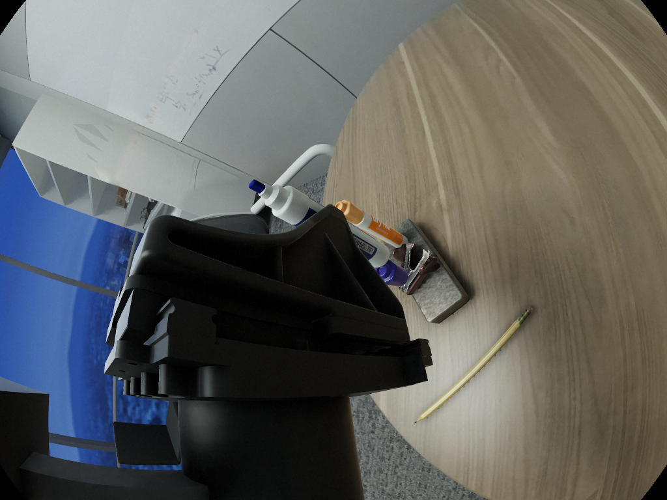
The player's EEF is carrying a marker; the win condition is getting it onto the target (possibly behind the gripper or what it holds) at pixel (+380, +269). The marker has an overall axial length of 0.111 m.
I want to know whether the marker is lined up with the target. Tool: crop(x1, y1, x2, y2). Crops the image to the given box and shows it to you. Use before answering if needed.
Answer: crop(320, 210, 420, 310)
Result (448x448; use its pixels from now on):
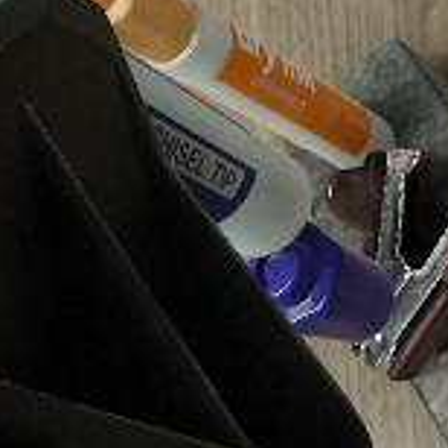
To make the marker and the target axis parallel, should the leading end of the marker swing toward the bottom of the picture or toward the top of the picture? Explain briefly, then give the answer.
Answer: Leading end at (266, 205)
20 mm back along its center line: (196, 164)
If it were straight, that would be at (193, 172)
The difference has a component of 8.6 px toward the top of the picture
At about 6.57 px/mm, that's 8.6 / 6.57 = 1.3 mm
Its back end leans asin(1.3 / 20) = 4° that way, so its leading end points toward the bottom of the picture
Answer: up
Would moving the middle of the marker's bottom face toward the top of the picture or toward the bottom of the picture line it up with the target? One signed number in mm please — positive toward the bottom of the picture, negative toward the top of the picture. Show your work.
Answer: Leading end at (266, 205), target at (271, 267)
Gap along the axis ≈ 3.6 mm
Pushed straight on, it lands at (279, 211)
Its miss has a component of 54.3 px toward the top of the picture
Scale that way ≈ 6.04 px/mm
Offset = 54.3 / 6.04 = 9.0 mm
Answer: 9.0
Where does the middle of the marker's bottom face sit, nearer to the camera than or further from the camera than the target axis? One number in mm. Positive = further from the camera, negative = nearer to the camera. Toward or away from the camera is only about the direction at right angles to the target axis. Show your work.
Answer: Leading end at (266, 205), target at (271, 267)
Gap along the axis ≈ 3.6 mm
Pushed straight on, it lands at (279, 211)
Its miss has a component of 14.4 px further from the camera
Scale that way ≈ 4.77 px/mm
Offset = 14.4 / 4.77 = 3.0 mm
Answer: 3.0
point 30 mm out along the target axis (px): (158, 223)
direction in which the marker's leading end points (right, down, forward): [0.66, 0.33, 0.67]
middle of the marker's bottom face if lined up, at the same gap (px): (259, 262)
